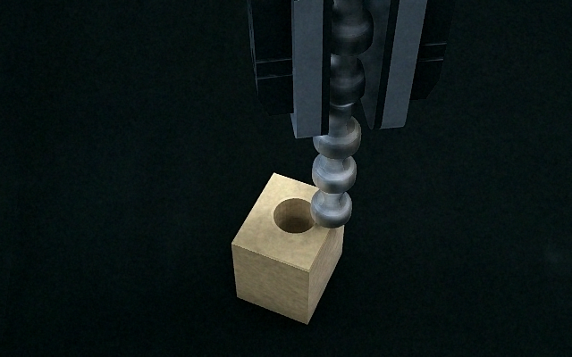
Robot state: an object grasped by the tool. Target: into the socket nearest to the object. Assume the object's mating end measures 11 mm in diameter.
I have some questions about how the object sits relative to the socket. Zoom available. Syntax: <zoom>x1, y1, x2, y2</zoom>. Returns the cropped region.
<zoom>240, 80, 420, 260</zoom>
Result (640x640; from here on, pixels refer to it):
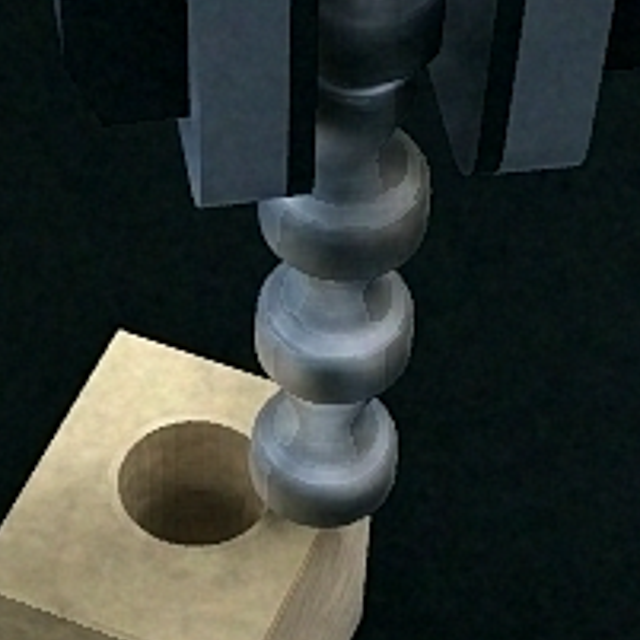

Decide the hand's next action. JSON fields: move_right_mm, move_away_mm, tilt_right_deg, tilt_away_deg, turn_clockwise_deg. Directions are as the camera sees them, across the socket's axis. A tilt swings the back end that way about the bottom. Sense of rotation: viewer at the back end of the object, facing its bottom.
{"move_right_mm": -9.4, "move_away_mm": -1.3, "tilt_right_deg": 0, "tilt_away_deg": 4, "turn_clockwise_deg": 0}

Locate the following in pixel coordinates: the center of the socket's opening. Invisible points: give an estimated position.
(195,482)

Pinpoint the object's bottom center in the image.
(322,469)

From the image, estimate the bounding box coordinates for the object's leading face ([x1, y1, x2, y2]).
[249, 409, 394, 531]

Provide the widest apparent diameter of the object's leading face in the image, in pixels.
146

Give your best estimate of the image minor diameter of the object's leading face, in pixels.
121

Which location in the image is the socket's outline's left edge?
(116,479)

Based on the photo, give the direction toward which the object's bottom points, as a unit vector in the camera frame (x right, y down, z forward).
[0.00, 0.58, 0.81]

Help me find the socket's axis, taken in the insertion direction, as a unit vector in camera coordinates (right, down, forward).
[0.01, 0.64, 0.77]

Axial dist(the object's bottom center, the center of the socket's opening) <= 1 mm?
Yes

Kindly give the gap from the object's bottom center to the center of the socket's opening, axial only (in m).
0.000

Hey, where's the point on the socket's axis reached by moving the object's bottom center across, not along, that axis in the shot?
(195,478)

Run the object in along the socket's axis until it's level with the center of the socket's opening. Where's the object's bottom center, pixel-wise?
(321,473)

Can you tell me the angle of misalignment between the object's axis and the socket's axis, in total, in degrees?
4
